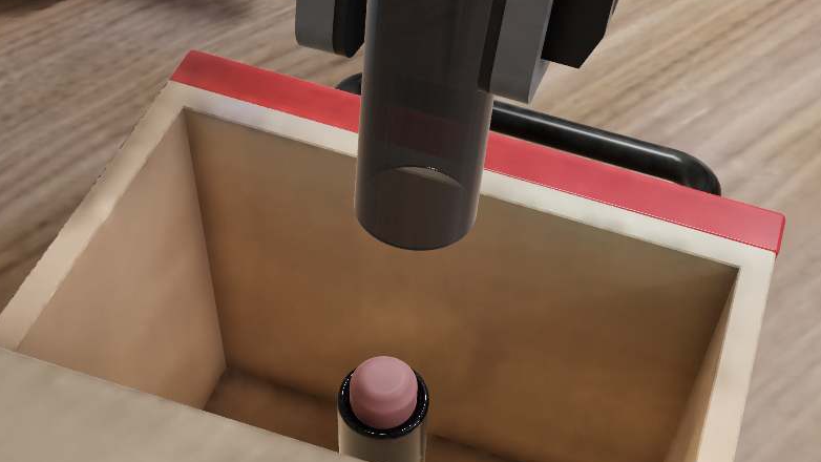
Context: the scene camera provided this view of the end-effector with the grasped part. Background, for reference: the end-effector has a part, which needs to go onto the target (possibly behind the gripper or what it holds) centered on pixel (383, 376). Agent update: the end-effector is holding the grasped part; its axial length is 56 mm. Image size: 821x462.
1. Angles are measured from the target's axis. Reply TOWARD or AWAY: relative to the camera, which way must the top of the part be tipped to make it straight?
TOWARD
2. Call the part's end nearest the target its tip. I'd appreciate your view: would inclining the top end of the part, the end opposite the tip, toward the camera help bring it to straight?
Yes
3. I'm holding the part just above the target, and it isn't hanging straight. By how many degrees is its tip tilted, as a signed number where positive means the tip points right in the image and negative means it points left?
-2.4°
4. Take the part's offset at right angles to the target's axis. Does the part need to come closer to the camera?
Yes.
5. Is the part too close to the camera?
No.
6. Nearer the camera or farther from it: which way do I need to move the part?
Nearer the camera.
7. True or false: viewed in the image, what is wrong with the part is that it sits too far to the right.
True
